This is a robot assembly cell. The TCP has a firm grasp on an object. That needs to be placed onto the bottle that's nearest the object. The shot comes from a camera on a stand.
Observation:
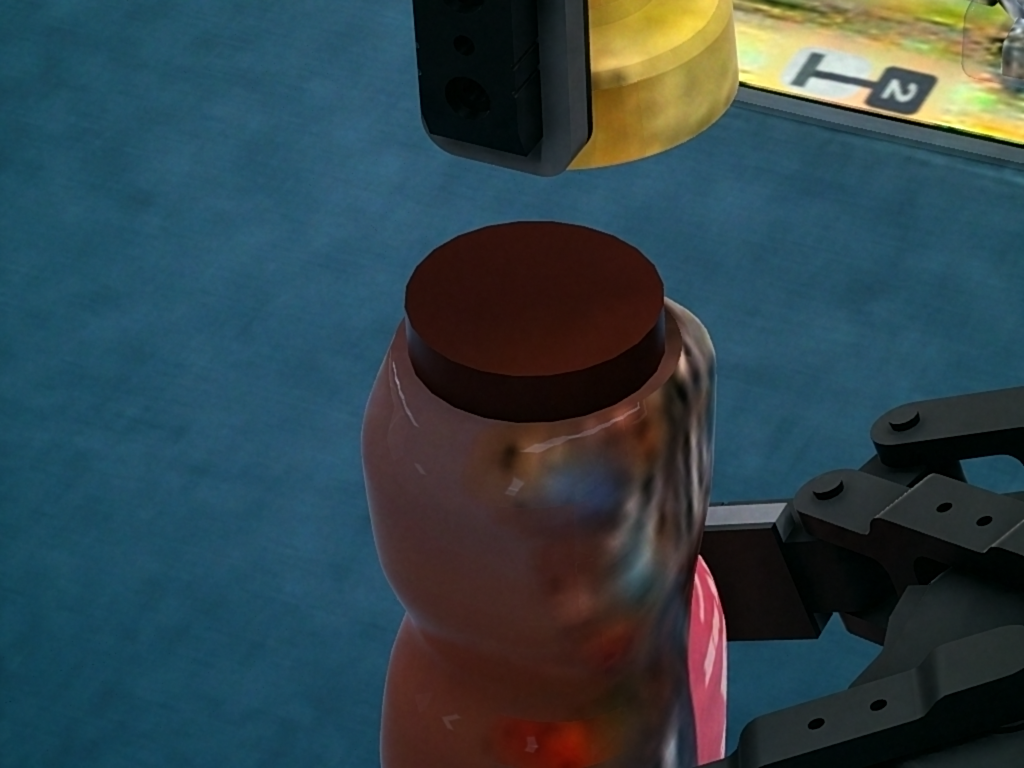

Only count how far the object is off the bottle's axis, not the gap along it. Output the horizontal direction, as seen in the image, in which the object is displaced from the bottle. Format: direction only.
right

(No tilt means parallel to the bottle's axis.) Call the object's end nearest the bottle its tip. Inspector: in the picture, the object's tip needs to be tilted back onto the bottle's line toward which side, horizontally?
Left

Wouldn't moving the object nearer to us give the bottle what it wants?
Yes

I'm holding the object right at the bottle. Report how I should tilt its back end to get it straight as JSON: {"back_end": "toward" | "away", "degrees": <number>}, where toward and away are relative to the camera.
{"back_end": "toward", "degrees": 3}
